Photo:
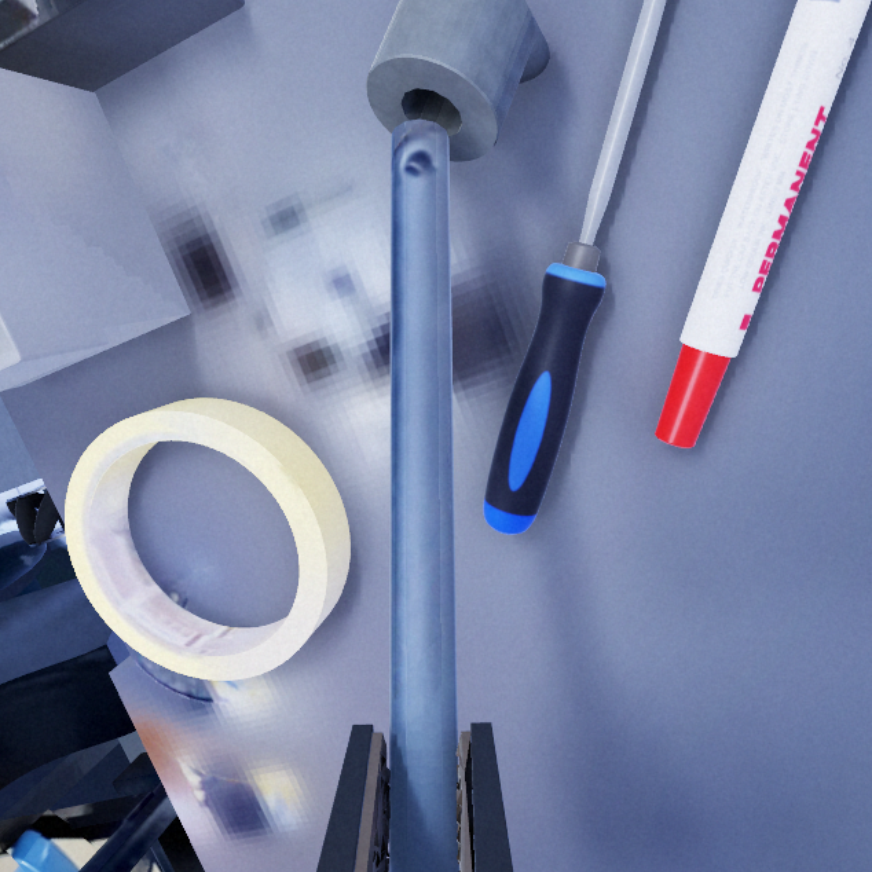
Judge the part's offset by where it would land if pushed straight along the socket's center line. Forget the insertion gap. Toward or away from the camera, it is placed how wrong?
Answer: Too far away from the camera

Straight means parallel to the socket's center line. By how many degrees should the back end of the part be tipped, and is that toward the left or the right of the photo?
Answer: 19°, toward the left.

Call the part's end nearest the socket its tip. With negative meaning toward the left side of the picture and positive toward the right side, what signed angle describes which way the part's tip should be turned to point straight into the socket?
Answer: +19°

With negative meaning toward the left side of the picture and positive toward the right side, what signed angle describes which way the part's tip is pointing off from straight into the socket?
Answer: -19°
